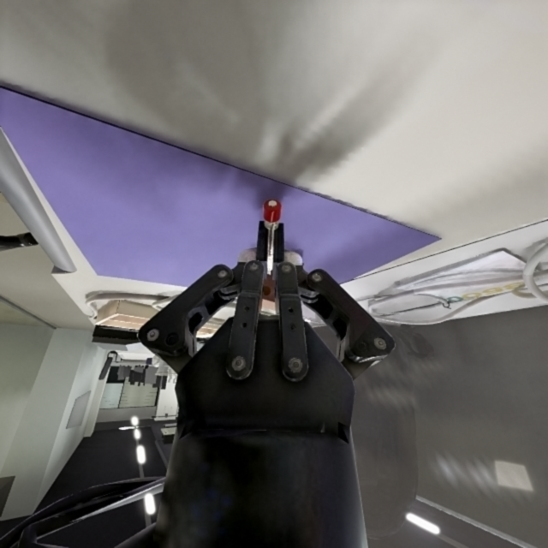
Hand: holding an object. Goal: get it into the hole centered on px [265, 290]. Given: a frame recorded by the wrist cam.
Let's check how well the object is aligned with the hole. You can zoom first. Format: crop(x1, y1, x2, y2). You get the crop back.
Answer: crop(240, 220, 340, 320)
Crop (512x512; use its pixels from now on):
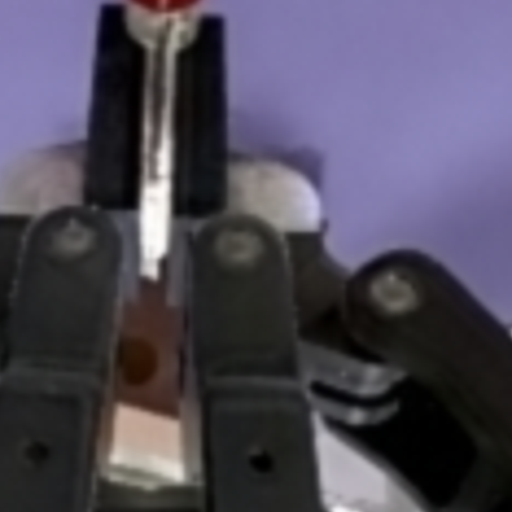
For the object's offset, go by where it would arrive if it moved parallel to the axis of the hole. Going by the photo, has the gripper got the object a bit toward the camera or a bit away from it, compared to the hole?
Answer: A bit away from the camera, 6.1 mm.
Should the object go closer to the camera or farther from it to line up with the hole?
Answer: Closer
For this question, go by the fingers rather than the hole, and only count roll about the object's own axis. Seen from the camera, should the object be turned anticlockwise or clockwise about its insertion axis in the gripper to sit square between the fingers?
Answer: Anticlockwise
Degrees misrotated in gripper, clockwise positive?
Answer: +17°
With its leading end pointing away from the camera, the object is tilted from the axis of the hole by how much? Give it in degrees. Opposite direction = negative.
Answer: -9
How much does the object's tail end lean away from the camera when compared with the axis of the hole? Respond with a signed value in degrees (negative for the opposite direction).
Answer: +9
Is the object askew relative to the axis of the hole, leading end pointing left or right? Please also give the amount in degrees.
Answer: left, 9°
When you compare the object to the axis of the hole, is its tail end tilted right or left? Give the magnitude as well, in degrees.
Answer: right, 9°
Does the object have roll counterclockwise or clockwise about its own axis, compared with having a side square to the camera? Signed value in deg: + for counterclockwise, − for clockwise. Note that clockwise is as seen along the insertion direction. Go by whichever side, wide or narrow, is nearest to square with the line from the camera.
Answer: -17
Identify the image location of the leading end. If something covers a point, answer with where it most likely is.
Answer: [149, 273]
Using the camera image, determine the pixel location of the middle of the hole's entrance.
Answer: [133, 361]
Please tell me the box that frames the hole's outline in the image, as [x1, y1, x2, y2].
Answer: [107, 337, 159, 386]
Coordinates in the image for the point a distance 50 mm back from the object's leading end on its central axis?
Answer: [158, 85]
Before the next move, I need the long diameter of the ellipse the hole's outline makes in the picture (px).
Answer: 52 px
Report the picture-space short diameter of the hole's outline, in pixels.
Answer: 49 px
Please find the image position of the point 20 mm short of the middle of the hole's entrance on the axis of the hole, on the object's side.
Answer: [122, 327]
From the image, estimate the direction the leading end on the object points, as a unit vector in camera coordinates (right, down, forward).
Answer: [-0.05, 0.55, 0.83]
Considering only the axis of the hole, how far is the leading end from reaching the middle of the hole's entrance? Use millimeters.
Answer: Hard to tell at this size: probably 17 to 42 mm. A closer look would help.
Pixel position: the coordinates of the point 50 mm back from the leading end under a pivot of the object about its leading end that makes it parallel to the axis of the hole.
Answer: [117, 138]
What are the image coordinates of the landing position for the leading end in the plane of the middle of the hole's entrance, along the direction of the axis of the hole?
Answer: [161, 324]
